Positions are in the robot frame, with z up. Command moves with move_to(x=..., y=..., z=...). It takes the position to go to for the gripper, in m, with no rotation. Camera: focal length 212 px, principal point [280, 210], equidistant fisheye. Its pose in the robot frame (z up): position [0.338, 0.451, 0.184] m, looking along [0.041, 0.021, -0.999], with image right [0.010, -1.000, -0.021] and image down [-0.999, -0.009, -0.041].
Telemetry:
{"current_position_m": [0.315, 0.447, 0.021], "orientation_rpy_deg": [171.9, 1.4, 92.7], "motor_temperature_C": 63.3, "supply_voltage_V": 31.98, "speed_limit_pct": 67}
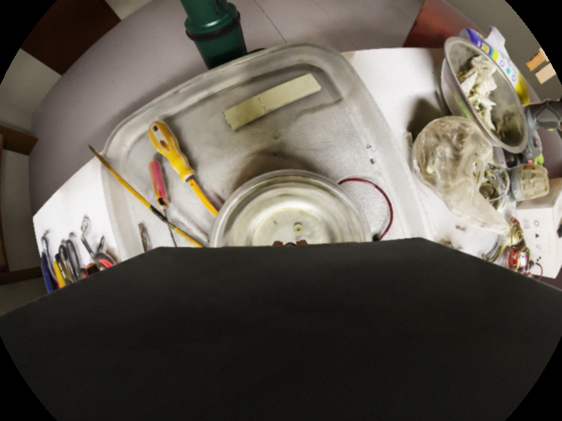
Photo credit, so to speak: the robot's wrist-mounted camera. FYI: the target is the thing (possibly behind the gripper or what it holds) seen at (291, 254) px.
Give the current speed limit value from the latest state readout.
67%
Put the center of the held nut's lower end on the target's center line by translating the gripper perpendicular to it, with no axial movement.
move_to(x=0.308, y=0.445, z=0.021)
